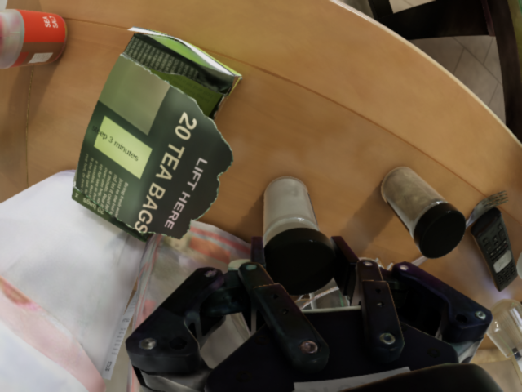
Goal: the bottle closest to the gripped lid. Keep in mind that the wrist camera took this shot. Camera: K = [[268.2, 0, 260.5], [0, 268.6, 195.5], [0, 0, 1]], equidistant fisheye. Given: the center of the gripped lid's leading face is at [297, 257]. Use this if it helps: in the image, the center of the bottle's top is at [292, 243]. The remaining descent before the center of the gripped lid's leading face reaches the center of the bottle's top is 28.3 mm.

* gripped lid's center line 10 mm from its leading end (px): [299, 268]
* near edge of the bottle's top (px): [289, 219]
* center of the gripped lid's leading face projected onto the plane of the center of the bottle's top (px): [294, 231]
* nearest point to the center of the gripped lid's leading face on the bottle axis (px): [295, 270]

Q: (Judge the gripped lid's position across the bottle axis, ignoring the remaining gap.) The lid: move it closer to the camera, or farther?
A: Farther

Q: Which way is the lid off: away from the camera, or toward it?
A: toward

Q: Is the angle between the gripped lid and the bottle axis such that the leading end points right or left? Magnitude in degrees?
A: left, 1°
